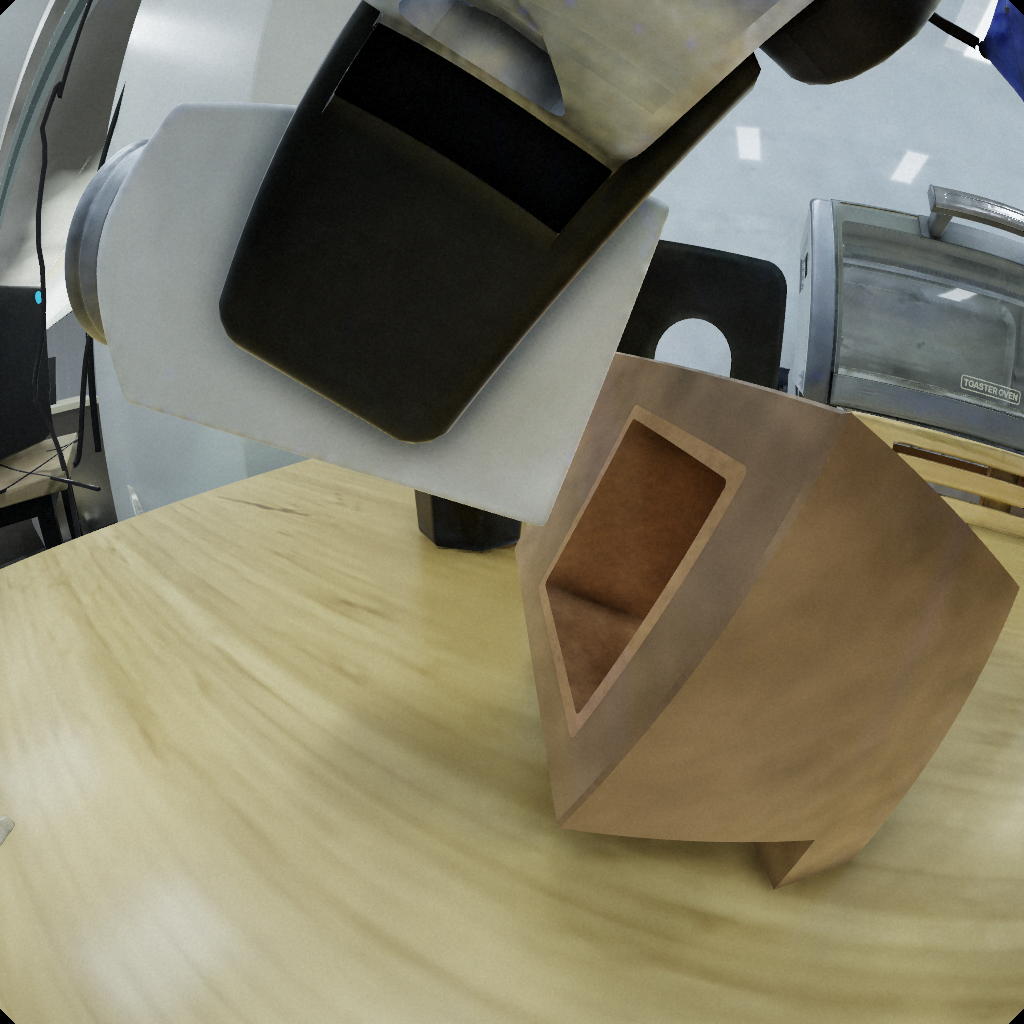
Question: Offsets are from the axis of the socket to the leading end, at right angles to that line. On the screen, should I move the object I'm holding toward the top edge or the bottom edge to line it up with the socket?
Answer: bottom
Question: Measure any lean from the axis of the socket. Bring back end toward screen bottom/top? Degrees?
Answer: Toward screen top, 6°
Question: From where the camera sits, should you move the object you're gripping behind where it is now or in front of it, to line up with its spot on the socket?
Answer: Behind
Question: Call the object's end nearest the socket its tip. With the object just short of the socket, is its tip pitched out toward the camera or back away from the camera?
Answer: Out toward the camera
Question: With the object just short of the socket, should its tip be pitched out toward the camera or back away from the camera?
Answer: Back away from the camera
